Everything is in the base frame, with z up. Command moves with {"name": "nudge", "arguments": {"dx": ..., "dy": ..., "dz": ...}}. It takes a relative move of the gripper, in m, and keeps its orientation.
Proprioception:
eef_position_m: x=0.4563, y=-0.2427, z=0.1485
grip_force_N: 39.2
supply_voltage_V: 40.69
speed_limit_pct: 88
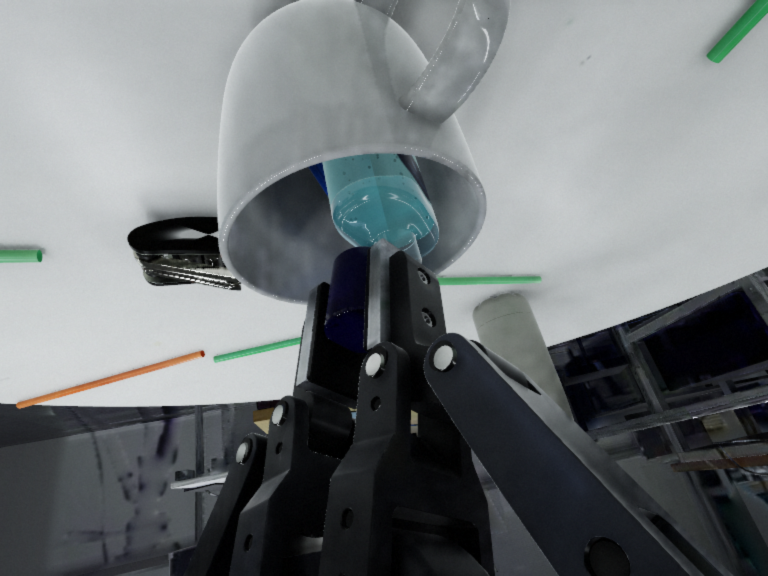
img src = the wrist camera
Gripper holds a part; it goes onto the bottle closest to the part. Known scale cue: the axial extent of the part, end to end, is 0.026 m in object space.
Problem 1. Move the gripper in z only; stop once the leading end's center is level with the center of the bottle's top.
{"name": "nudge", "arguments": {"dx": 0.0000, "dy": 0.0000, "dz": -0.0095}}
